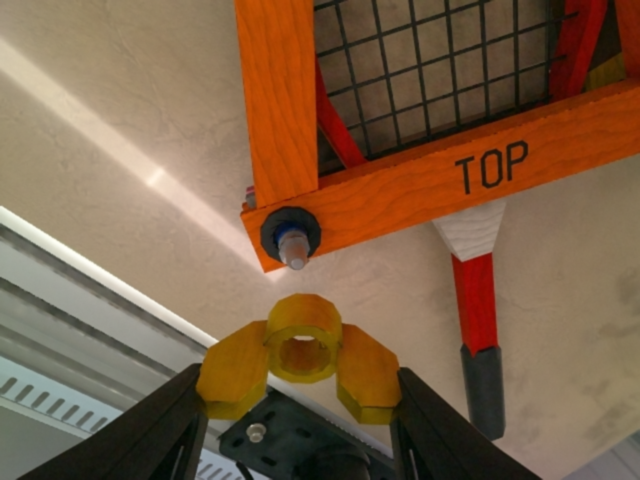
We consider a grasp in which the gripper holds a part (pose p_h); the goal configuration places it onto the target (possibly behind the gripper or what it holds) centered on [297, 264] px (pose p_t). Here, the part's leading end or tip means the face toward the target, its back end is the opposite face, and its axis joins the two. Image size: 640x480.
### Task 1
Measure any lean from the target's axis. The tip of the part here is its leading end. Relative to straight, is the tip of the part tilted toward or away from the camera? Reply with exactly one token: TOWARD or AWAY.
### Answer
TOWARD

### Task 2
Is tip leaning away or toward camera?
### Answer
toward

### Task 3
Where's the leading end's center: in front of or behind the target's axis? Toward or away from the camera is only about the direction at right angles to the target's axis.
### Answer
Behind

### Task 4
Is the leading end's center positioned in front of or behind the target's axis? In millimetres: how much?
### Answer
6.2 mm behind

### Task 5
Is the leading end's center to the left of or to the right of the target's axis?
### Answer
Left

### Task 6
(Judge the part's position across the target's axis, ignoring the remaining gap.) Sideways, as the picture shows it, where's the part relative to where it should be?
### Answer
Too far left
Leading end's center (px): (304, 321)
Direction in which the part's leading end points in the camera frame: [0.00, -0.48, 0.88]
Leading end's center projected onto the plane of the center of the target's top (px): (296, 279)
